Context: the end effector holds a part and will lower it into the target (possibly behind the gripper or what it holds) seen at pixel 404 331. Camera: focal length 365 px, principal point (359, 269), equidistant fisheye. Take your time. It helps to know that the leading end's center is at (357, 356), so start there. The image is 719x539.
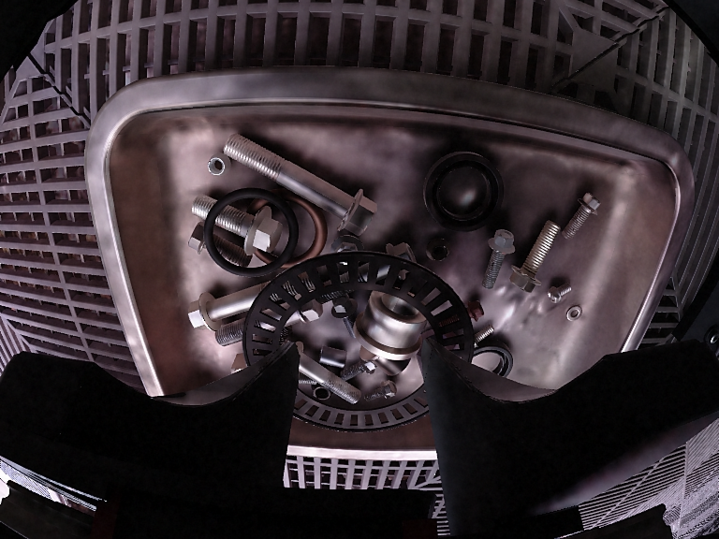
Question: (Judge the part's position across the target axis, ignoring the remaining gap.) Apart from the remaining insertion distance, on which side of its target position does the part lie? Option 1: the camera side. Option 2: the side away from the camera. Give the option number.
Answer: 2
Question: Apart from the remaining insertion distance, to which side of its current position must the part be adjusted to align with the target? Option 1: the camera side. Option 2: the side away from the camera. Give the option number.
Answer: 1
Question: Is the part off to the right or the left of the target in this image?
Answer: The left
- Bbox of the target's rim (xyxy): [97, 117, 690, 438]
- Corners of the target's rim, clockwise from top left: (97, 117), (690, 169), (571, 438), (177, 428)
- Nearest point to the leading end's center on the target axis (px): (405, 338)
